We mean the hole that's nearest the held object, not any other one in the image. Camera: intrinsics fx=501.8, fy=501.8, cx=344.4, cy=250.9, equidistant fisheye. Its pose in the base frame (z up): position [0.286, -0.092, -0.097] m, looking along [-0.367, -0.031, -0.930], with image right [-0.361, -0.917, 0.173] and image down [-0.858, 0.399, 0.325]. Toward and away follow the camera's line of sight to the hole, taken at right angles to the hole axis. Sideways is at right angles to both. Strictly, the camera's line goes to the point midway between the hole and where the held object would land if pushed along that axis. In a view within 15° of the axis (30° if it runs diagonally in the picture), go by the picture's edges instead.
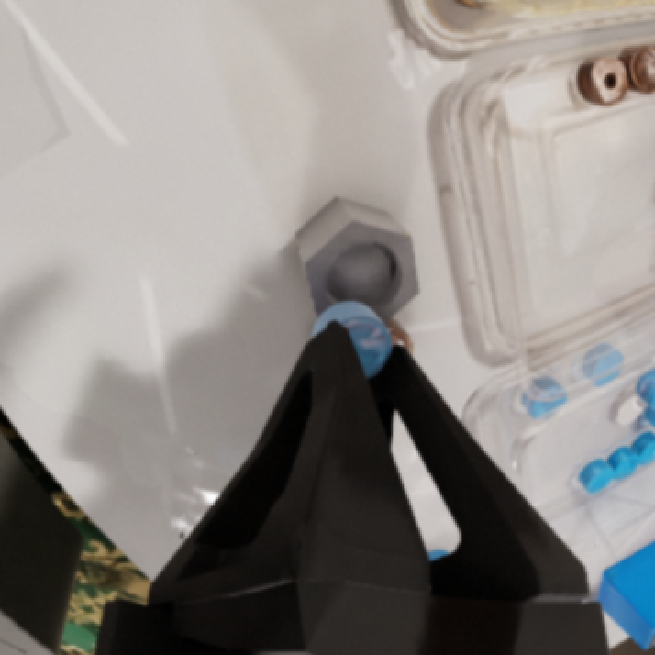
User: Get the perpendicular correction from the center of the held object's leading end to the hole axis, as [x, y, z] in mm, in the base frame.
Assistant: [8.0, -10.8, 0.0]
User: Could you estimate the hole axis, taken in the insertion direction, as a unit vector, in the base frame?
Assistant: [0.00, 0.00, -1.00]
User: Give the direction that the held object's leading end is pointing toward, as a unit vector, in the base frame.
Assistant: [-0.01, 0.09, -1.00]
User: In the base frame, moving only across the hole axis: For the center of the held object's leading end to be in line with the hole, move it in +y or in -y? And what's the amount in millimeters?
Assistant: -y, 10.8 mm
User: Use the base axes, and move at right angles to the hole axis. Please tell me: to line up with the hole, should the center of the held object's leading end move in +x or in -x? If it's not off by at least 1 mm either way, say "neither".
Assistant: +x
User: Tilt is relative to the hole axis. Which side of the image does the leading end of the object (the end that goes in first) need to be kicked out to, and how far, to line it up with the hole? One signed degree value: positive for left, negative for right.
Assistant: -5.1°
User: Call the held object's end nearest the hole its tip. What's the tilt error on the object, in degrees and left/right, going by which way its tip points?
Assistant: 5.1° left
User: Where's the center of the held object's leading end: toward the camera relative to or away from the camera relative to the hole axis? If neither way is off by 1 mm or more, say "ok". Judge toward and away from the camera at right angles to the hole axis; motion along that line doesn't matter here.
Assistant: Away
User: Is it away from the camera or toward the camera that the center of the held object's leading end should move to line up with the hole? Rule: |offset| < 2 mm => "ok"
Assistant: Toward
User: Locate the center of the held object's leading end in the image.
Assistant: (345, 332)
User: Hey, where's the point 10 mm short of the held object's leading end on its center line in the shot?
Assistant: (355, 348)
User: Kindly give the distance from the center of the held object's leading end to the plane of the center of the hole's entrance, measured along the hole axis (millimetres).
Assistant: 10.1 mm
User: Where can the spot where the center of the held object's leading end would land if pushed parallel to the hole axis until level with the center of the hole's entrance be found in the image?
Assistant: (339, 316)
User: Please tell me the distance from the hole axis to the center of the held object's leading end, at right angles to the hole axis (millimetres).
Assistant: 13.4 mm
